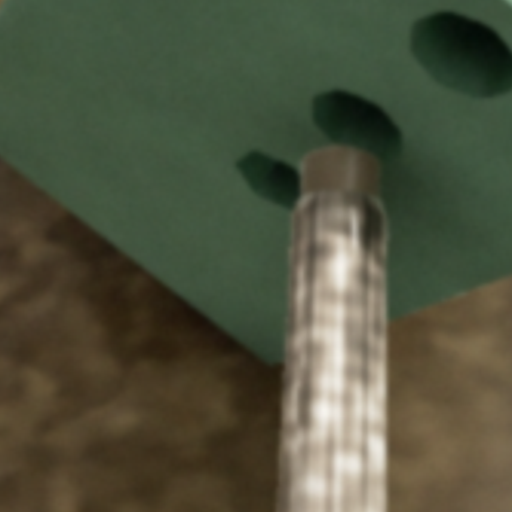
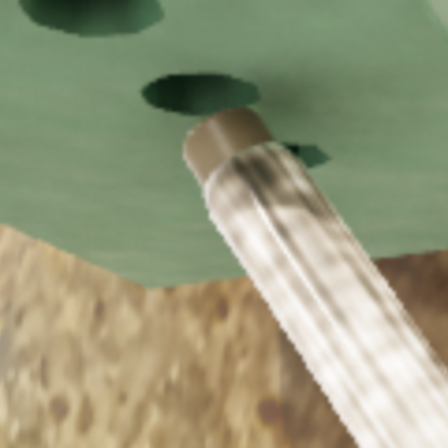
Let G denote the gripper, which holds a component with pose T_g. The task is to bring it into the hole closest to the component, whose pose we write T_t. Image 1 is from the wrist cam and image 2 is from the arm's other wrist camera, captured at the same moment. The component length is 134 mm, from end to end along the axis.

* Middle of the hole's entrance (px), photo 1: (356, 126)
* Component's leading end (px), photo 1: (340, 153)
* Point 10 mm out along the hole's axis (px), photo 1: (314, 193)
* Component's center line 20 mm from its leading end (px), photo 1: (336, 330)
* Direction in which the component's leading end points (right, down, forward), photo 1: [0.05, -0.93, 0.36]
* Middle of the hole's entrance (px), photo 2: (201, 94)
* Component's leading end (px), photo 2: (215, 127)
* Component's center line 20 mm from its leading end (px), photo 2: (321, 285)
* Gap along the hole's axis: 3 mm
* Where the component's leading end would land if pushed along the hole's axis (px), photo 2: (214, 100)
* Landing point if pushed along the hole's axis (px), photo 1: (352, 134)
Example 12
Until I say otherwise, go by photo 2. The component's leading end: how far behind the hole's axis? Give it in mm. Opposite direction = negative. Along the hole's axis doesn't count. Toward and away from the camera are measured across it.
1
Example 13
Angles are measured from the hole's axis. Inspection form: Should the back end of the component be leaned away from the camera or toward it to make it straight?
The back end should be leaned 13° away from the camera.
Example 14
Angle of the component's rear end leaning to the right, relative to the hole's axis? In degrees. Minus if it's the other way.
26
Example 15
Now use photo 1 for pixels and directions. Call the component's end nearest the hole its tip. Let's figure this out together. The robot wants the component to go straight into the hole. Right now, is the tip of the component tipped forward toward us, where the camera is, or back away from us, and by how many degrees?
Forward toward us, 7 degrees.
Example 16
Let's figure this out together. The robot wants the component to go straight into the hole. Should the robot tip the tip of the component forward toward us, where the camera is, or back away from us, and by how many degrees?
Back away from us, 7 degrees.
